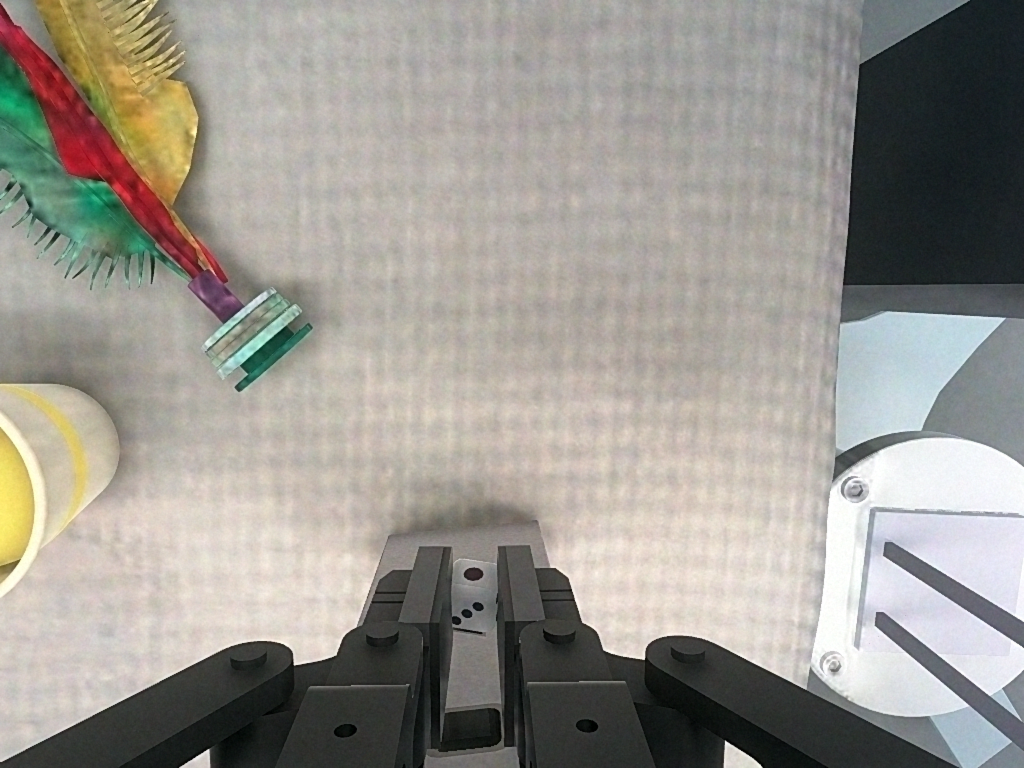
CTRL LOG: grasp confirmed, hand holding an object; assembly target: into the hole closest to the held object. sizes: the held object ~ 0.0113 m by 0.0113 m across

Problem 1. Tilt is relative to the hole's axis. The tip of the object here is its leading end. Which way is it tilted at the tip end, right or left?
left
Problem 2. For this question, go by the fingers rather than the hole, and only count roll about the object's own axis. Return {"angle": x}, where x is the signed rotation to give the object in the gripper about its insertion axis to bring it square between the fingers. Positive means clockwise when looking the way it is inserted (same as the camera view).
{"angle": -14}
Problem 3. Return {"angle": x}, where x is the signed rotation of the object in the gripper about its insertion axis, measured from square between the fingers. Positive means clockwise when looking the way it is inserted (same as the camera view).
{"angle": 14}
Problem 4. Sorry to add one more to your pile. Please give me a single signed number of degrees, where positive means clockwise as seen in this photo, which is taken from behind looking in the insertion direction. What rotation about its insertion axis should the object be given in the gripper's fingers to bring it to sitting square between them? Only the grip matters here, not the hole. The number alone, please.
-14
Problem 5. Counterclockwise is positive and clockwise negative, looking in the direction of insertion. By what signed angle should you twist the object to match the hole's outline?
+15°
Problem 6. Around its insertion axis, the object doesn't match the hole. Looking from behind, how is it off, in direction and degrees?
Clockwise by 15°
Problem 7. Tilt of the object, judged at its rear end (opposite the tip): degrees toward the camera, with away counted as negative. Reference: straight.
20°
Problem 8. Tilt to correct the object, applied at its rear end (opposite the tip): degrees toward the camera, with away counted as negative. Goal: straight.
-20°
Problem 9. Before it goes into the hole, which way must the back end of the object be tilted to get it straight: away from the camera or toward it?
The back end must be tilted 20° away from the camera.
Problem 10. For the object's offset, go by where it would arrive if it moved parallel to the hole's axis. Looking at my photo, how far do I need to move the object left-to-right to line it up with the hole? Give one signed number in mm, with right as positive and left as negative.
-3.8 mm
